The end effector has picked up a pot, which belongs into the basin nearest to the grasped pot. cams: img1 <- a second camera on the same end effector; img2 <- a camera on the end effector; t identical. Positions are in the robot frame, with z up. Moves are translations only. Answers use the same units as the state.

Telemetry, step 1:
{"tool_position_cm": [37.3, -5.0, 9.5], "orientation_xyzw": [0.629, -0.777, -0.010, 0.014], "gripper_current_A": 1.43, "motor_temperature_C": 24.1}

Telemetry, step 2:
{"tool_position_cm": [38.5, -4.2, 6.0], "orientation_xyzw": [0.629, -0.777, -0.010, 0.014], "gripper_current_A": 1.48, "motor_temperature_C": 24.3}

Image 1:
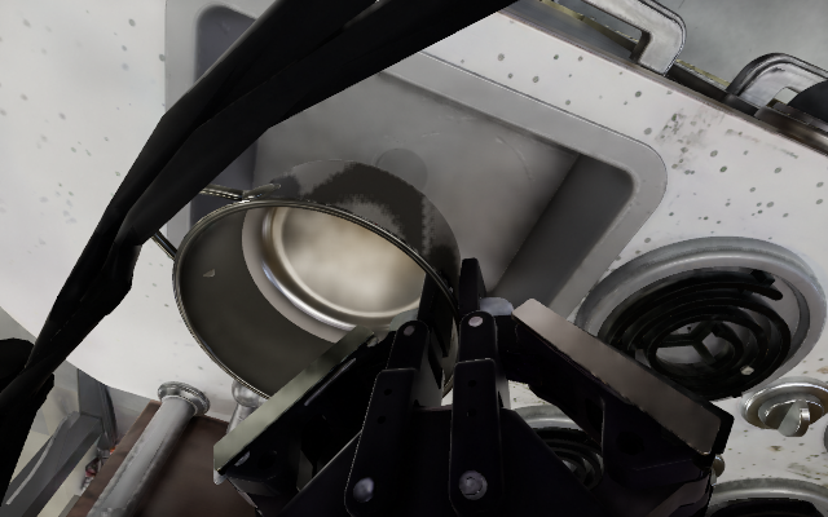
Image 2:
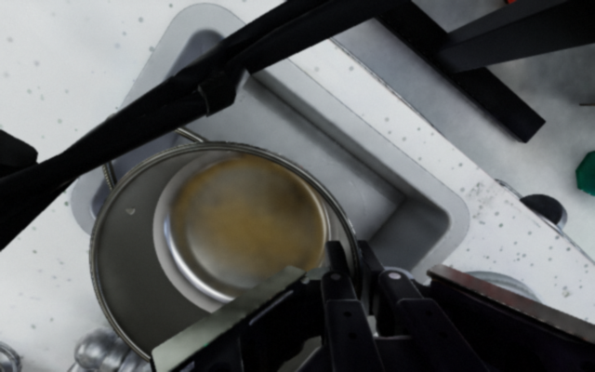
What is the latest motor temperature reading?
24.3 C

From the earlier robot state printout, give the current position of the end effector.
[38.5, -4.2, 6.0]
